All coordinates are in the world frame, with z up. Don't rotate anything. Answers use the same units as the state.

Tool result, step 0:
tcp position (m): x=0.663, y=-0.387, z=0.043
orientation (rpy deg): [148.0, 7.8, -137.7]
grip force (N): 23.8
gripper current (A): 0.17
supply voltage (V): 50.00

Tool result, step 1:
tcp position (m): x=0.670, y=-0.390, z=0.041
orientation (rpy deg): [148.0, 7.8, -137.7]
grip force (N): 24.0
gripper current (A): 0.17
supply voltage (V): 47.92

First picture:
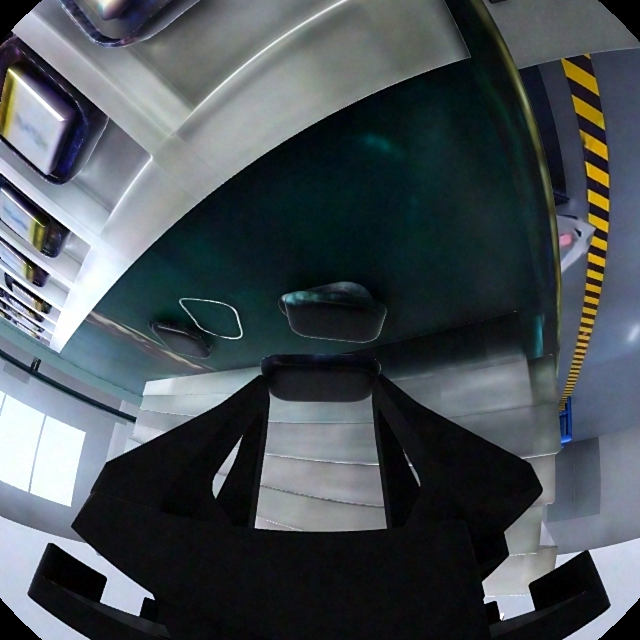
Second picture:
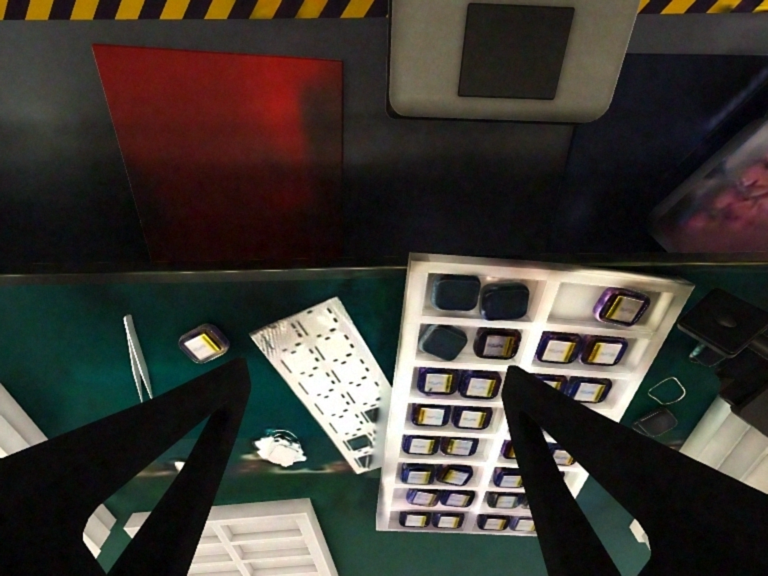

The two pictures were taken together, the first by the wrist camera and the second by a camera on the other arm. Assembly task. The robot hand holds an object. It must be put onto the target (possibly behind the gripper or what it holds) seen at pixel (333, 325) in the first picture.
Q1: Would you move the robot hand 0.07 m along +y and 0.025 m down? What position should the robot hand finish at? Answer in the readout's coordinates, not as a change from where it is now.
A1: x=0.670, y=-0.320, z=0.016
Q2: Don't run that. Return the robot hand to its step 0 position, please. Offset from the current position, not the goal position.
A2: x=-0.007, y=0.003, z=0.002
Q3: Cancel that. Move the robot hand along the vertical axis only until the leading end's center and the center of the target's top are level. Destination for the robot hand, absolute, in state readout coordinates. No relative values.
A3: x=0.670, y=-0.390, z=0.012
